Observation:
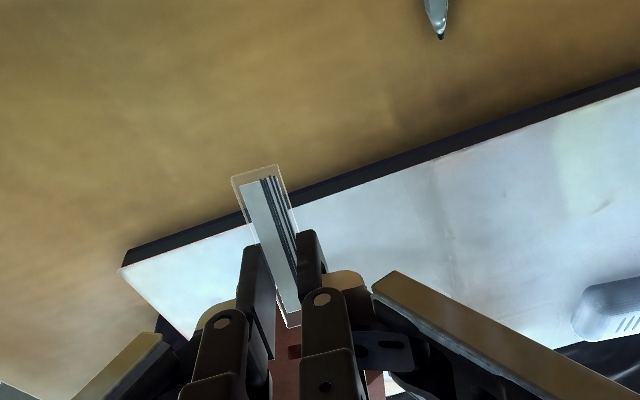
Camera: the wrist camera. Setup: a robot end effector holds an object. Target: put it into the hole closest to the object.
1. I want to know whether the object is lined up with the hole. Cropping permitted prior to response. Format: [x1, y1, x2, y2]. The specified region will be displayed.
[190, 170, 420, 400]
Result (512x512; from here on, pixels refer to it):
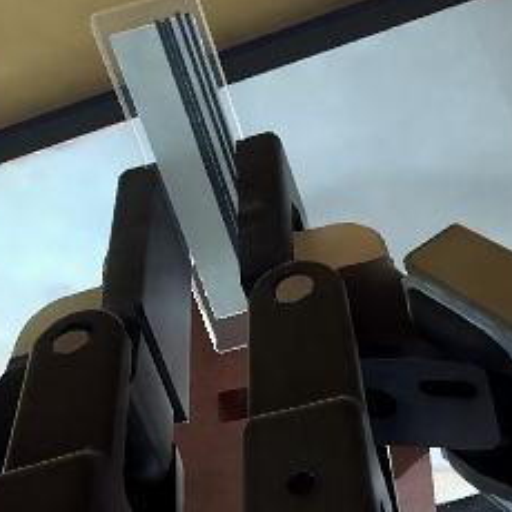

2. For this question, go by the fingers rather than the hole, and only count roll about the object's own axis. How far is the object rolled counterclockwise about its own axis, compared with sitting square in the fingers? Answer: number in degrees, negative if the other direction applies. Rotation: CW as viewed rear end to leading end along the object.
2

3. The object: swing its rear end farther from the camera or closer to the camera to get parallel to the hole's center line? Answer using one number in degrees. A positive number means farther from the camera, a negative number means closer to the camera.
-16

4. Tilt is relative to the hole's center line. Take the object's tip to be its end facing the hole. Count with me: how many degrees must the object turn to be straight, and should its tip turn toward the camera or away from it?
16 degrees, away from the camera.

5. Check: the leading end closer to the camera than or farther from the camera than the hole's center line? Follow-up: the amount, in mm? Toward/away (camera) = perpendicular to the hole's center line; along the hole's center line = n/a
8.0 mm farther

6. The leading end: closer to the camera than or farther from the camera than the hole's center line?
farther

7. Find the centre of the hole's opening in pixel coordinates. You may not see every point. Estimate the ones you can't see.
[268, 397]

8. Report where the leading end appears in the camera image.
[260, 336]

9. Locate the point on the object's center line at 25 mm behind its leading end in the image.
[221, 226]

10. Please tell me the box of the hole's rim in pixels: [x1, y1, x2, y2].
[216, 372, 321, 423]

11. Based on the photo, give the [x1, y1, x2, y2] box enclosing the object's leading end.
[216, 316, 305, 356]

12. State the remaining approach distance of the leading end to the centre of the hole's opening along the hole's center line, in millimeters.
6.8 mm

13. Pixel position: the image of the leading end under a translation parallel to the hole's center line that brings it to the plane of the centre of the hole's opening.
[266, 356]

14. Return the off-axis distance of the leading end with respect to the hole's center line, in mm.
8.3
